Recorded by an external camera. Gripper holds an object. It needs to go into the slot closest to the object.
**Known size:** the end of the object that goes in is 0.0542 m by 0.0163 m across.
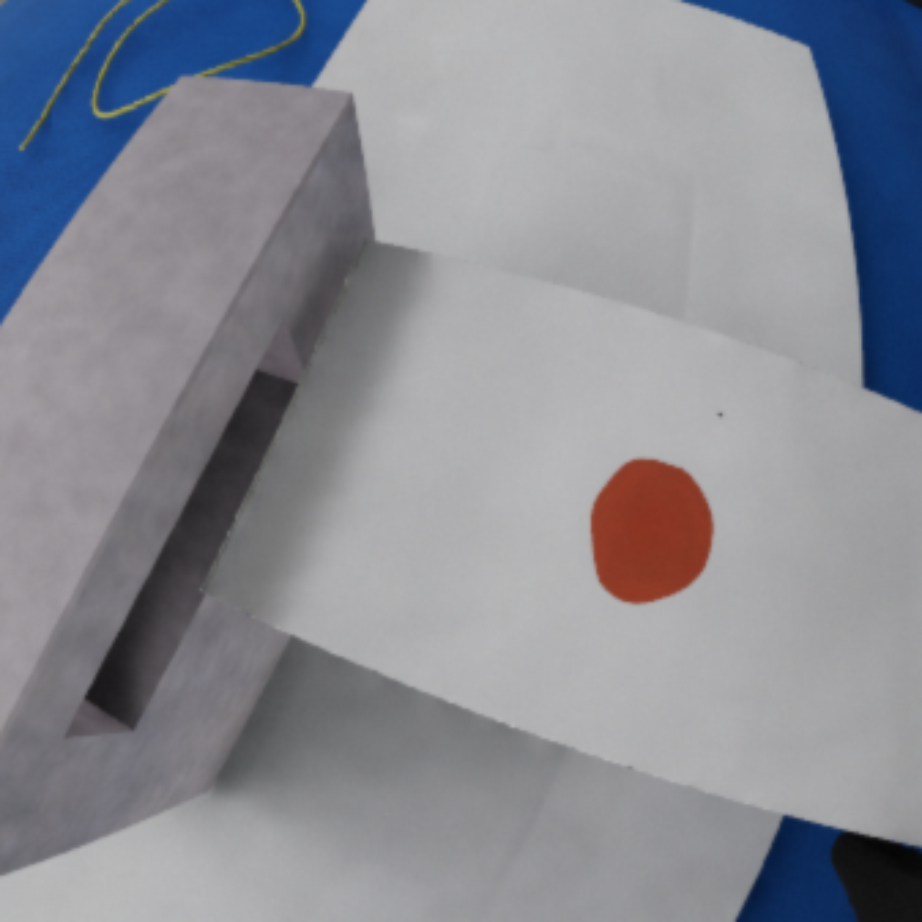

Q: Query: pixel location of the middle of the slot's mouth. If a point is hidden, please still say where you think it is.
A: x=203, y=541
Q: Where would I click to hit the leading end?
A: x=304, y=422
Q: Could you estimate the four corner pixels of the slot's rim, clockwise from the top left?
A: x=283, y=316, x=309, y=386, x=133, y=731, x=62, y=738
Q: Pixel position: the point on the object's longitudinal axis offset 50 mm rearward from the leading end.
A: x=652, y=539
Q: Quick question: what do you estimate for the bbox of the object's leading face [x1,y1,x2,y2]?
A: [198, 238, 378, 608]
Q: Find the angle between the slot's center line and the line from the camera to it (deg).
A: 68°
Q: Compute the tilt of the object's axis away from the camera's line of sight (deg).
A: 69°
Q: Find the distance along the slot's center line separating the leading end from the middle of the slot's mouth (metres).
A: 0.004 m
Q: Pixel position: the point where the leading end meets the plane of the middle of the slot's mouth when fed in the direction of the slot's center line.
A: x=279, y=413
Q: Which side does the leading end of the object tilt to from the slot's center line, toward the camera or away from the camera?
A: Away
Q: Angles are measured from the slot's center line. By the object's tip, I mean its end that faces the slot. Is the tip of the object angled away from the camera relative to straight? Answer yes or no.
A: yes
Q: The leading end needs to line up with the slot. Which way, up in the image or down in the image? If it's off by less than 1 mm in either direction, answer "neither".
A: Down
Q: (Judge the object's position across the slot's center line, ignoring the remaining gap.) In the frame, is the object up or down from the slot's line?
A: It's up from the line in the frame.
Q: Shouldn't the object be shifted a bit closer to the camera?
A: Yes
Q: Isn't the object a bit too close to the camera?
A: No
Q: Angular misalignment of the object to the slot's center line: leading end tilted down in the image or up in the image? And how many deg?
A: Down, 2°
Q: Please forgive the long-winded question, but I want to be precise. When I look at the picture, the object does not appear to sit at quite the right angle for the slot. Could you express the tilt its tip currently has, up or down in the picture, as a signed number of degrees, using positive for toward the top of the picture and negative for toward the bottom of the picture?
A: -2°
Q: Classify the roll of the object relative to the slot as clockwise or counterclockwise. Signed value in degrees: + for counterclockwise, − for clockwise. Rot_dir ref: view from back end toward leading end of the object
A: 1
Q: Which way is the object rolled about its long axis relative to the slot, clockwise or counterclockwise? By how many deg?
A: Counterclockwise, 1°
